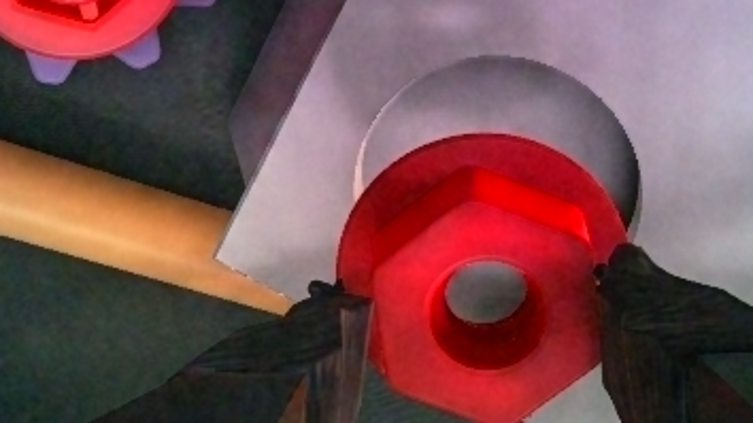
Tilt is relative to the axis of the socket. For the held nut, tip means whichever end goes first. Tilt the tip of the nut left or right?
Right
